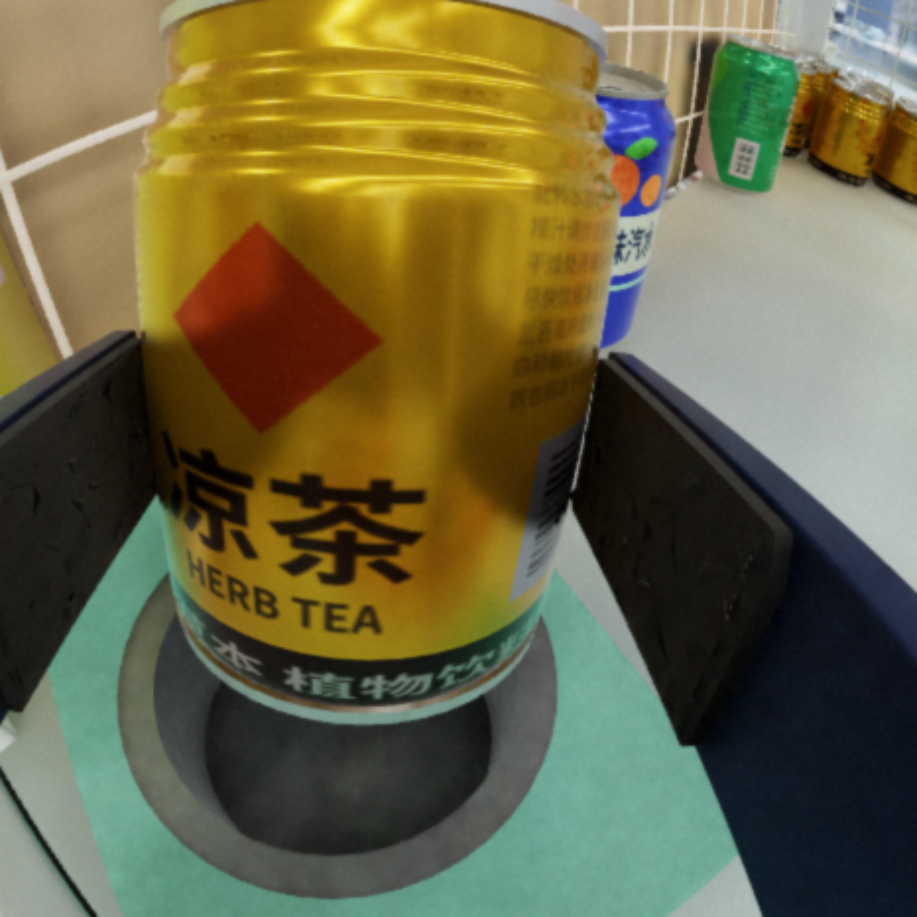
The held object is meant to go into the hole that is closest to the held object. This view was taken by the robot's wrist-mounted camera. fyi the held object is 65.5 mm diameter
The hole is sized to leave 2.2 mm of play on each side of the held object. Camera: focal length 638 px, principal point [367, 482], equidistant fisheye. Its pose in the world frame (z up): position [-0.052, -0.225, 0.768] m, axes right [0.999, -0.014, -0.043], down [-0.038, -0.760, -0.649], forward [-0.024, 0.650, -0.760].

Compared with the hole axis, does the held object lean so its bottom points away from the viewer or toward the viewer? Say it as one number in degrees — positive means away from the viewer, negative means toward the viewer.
-19
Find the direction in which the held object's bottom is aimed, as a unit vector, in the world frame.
[-0.09, -0.35, -0.93]
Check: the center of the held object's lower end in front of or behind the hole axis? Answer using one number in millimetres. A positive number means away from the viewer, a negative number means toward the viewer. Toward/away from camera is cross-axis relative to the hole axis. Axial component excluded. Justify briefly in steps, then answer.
Bottom at [358, 584], hole at [331, 670]
Gap along the axis ≈ 12.3 mm
Pushed straight in, it lands at [361, 617]
Its miss has a component of 48.4 px away from the viewer
Scale that way ≈ 4.62 px/mm
Offset = 48.4 / 4.62 = 10.5 mm
Answer: +10.5
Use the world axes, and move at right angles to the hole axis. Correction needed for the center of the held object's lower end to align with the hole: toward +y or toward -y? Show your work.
Move to the right ≈ -7.5 mm, along [0.99, 0.15, 0.00]
Move away from the viewer ≈ -10.5 mm, along [-0.15, 0.99, 0.00]
y: -7.5 × 0.15 + -10.5 × 0.99 = -11.5 mm
Answer: -y
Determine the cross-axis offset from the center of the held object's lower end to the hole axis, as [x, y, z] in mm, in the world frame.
[-5.8, -11.4, 0.0]
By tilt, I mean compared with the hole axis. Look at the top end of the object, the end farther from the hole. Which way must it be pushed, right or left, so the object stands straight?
Left
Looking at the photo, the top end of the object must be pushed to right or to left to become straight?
left
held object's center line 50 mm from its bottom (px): [371, 308]
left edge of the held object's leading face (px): [178, 591]
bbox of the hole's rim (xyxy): [153, 522, 517, 854]
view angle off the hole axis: 24 degrees
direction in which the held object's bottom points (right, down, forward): [-0.04, 0.87, 0.49]
